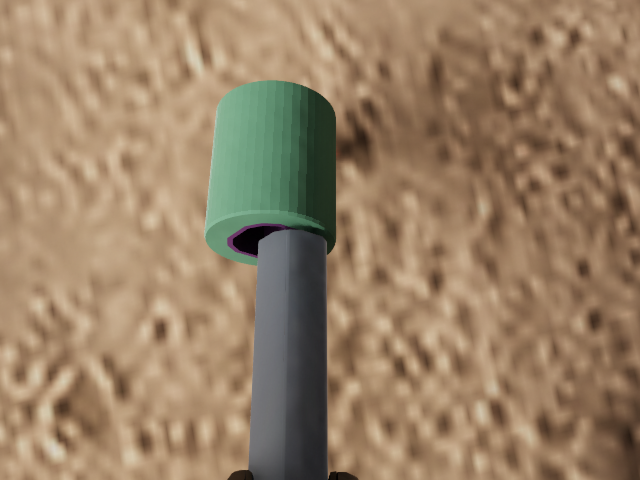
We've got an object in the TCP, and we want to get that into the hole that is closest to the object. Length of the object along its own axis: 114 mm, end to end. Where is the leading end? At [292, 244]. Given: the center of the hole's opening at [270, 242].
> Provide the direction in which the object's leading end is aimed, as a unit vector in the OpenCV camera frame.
[0.00, -0.91, 0.41]
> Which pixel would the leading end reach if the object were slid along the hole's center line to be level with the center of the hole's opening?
[292, 237]
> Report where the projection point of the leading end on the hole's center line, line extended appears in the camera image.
[270, 249]
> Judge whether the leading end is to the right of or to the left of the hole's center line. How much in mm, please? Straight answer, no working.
4.0 mm right
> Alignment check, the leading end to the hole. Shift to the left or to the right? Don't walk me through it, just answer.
Left
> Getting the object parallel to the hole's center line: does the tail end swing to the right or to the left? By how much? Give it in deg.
0.6 deg left
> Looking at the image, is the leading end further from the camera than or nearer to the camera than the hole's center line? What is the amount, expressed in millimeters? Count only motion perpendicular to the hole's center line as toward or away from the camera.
2.9 mm nearer
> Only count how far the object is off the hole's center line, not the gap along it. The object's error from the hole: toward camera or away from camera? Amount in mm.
Toward camera, 2.9 mm.
